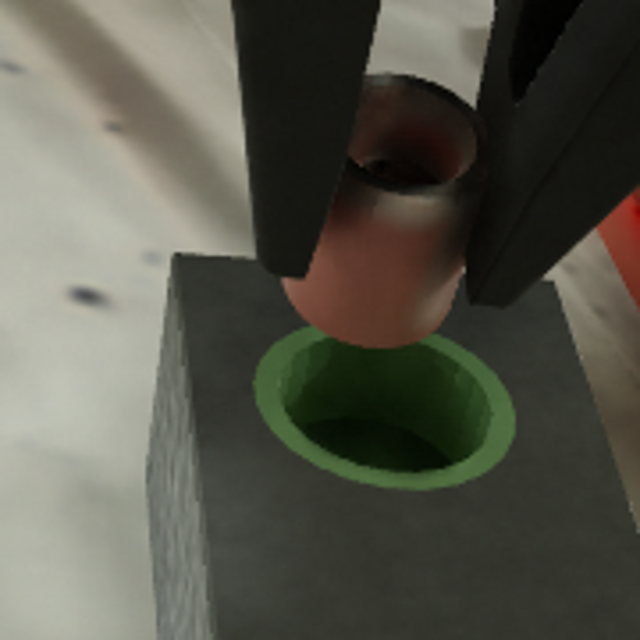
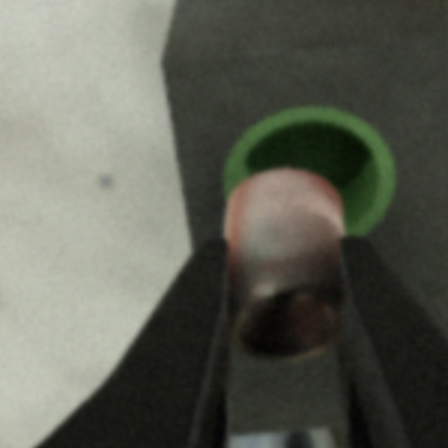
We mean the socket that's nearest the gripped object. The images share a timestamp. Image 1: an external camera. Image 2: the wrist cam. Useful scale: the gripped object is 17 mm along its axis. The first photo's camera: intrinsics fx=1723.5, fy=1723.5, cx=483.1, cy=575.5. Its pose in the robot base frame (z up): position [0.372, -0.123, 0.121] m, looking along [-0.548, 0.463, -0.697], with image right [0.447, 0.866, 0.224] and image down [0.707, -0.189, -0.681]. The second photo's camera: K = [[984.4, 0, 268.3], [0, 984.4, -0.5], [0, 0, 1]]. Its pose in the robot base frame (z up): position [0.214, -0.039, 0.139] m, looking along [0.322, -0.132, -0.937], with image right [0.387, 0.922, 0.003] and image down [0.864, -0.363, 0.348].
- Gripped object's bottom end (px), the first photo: (367, 281)
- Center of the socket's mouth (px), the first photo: (386, 399)
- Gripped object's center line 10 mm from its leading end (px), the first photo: (391, 196)
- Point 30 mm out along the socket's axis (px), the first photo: (462, 89)
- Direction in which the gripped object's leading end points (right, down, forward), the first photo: [-0.24, 0.51, 0.83]
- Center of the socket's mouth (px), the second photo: (309, 181)
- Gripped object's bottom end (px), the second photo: (284, 210)
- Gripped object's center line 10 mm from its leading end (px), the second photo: (286, 275)
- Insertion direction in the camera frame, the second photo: [0.00, -0.35, 0.94]
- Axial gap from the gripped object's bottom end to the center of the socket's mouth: 10.3 mm
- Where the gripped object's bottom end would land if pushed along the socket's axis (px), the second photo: (282, 167)
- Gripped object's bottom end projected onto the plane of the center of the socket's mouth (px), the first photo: (345, 378)
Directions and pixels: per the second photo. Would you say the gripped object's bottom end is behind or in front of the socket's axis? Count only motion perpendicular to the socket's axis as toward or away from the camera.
In front
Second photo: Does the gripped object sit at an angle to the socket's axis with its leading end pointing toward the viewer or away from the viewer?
Toward
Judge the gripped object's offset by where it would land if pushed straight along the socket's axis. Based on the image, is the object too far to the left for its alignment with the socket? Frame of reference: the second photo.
Yes
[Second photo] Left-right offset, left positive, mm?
3.3 mm
